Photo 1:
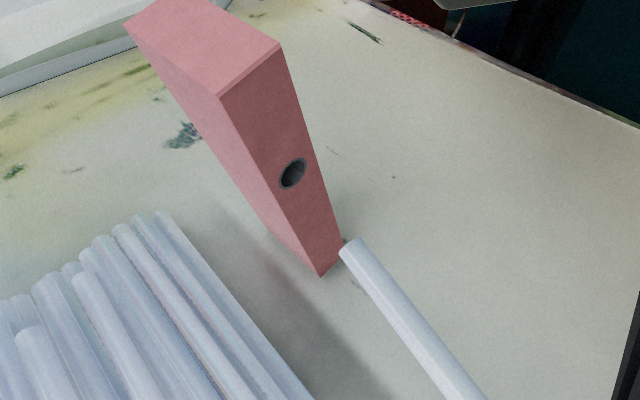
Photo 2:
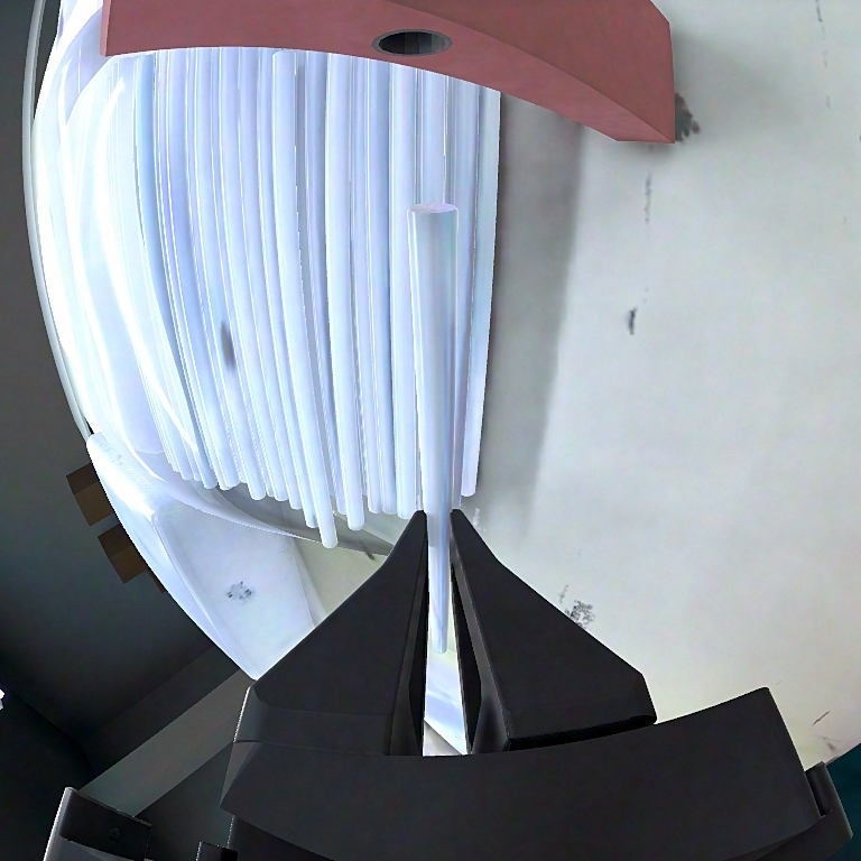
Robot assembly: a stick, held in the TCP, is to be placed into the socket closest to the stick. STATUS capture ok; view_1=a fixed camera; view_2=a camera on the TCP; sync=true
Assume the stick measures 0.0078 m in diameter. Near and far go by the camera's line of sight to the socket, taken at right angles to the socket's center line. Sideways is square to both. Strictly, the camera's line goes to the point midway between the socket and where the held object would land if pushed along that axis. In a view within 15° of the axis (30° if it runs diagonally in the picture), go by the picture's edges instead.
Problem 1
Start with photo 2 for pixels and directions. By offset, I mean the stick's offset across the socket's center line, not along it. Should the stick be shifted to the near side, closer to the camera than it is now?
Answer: Yes
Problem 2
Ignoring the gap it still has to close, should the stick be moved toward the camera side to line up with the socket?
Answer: Yes
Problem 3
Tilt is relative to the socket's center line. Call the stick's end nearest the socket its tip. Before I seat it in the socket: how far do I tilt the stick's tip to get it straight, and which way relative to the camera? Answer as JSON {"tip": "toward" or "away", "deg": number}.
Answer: {"tip": "away", "deg": 14.6}
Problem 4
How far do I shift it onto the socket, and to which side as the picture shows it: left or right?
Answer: 2.5 mm to the left
